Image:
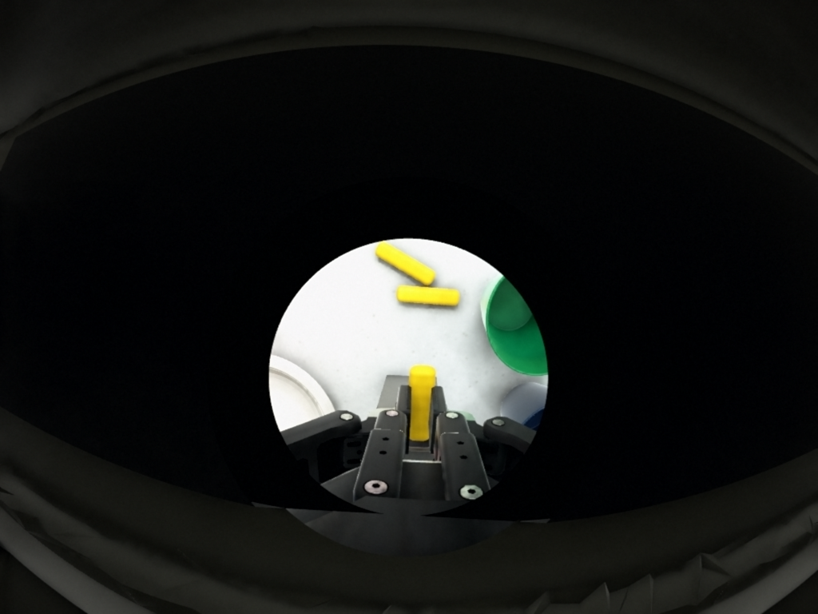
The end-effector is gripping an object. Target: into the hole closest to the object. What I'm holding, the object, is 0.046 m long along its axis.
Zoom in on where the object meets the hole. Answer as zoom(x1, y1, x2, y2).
zoom(370, 350, 500, 480)
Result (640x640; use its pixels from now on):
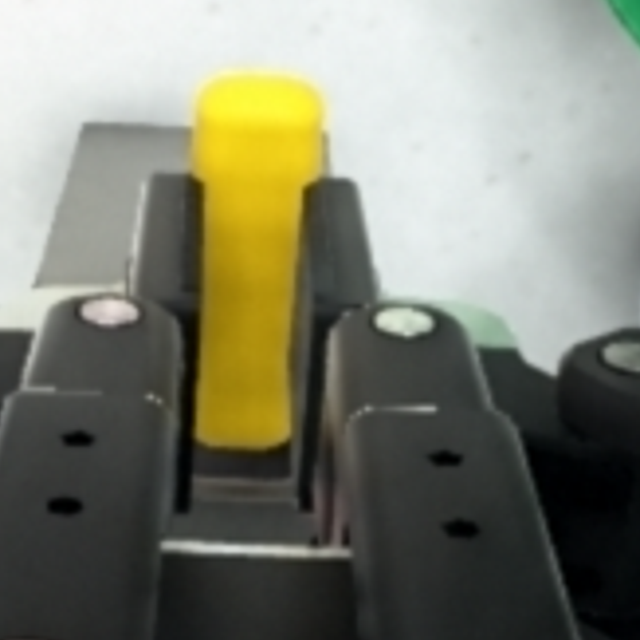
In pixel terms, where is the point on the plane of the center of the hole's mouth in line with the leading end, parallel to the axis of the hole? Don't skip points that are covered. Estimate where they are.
(235, 462)
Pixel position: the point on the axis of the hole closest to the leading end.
(242, 428)
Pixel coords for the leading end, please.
(237, 434)
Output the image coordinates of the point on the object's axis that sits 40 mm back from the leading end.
(259, 128)
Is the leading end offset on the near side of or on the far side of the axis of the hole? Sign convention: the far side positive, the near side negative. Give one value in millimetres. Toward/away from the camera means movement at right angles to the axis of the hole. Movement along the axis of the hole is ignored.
-1.6
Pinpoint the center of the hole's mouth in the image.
(240, 455)
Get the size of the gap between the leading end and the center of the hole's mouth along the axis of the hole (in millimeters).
3.6 mm
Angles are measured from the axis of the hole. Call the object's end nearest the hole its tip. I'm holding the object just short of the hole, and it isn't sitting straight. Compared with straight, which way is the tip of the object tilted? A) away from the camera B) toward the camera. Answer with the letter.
A
